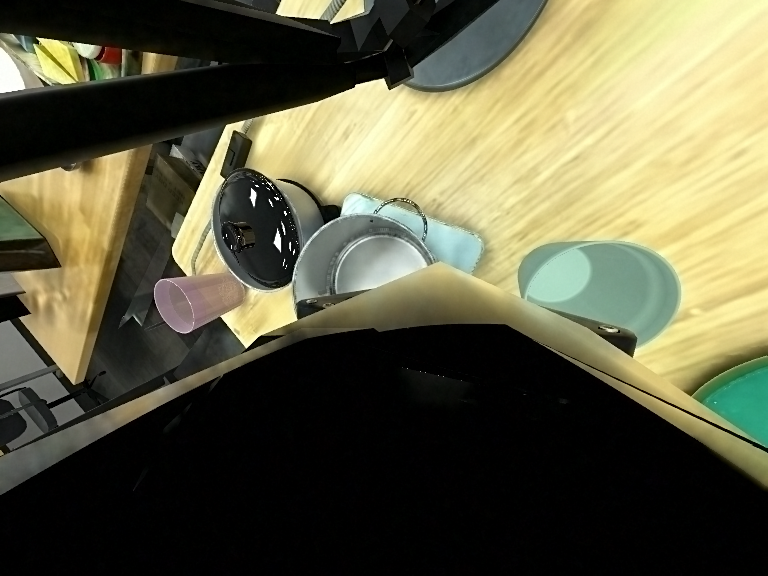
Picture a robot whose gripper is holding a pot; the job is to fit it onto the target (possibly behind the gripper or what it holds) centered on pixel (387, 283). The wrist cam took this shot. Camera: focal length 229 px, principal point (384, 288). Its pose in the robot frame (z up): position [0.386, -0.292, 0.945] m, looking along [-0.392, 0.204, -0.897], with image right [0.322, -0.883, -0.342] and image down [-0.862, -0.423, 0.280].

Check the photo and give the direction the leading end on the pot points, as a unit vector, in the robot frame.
[-0.19, 0.03, -0.98]

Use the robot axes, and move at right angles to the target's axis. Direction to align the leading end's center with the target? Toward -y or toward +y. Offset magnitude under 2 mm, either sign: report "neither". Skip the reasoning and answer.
neither

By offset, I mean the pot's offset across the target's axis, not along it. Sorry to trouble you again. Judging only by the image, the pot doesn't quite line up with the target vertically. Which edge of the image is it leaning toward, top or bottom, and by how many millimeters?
Top, 1.7 mm

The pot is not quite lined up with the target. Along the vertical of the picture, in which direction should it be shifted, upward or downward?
Downward

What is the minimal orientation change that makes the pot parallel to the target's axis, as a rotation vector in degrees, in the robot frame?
[-2, -11, 0]

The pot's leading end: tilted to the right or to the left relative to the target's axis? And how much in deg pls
5° left

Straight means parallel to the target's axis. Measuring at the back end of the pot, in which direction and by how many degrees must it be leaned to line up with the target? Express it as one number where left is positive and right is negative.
+5°

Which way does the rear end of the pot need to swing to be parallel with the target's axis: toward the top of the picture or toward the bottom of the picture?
down

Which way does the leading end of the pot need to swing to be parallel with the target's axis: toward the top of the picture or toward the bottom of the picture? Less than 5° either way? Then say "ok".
up

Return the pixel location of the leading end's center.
(381, 286)

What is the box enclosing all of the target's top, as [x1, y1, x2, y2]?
[318, 188, 489, 367]

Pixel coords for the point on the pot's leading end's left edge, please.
(332, 282)

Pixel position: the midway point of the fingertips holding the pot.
(439, 294)

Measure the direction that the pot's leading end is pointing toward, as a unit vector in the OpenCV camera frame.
[0.25, -0.13, 0.96]

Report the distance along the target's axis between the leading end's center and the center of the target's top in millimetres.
Can't tell exactly from this far: roughly 4 to 30 mm. A closer look would settle it.

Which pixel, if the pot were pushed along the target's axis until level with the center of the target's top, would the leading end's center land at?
(388, 281)
